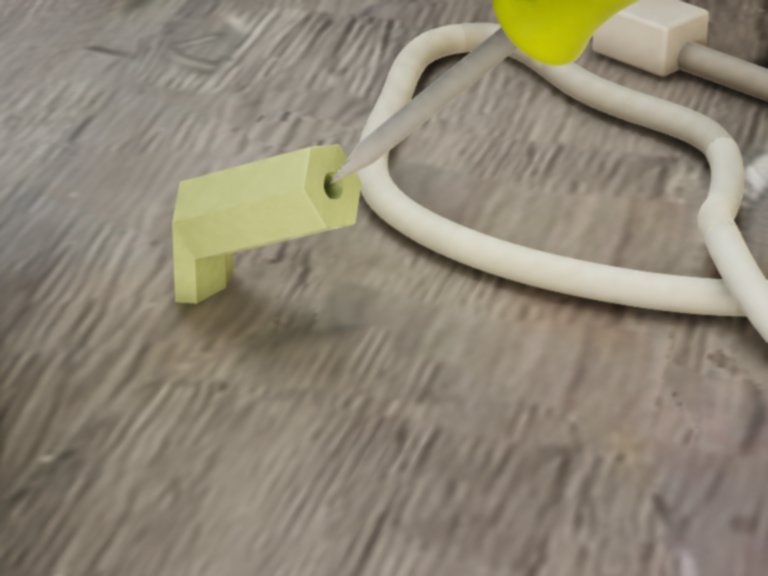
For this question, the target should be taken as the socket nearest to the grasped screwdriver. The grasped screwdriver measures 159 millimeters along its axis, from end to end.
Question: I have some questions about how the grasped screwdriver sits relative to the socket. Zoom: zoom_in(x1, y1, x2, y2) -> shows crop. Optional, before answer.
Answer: zoom_in(310, 100, 450, 240)
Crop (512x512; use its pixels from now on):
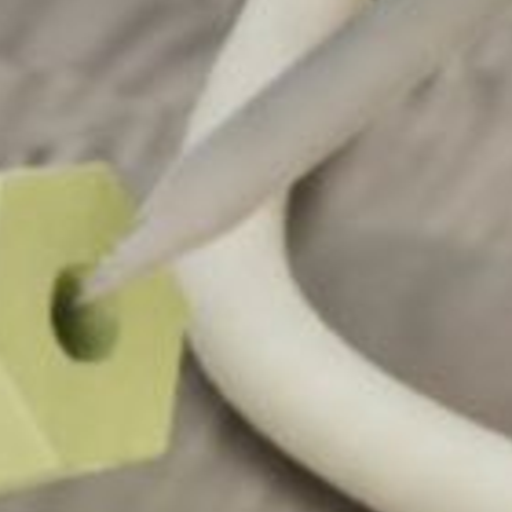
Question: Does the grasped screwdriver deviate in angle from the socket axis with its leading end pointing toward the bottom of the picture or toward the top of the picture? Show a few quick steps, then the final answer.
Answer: Leading end at (92, 285)
30 mm back along its center line: (380, 52)
If it were straight, that would be at (466, 189)
The difference has a component of 154.3 px toward the top of the picture
At about 16.4 px/mm, that's 154.3 / 16.4 = 9.4 mm
Its rear end leans asin(9.4 / 30) = 18° that way, so its leading end points toward the bottom of the picture
=> down
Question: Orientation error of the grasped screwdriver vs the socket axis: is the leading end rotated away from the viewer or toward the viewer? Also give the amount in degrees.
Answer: away, 6°
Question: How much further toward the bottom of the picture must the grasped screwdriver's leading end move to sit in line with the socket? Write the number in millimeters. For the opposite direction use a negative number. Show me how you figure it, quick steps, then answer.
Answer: Leading end at (92, 285), socket at (85, 313)
Gap along the axis ≈ 1.2 mm
Pushed straight in, it lands at (77, 288)
Its miss has a component of 25.4 px toward the top of the picture
Scale that way ≈ 15.79 px/mm
Offset = 25.4 / 15.79 = 1.6 mm
=> +1.6
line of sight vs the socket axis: 52°
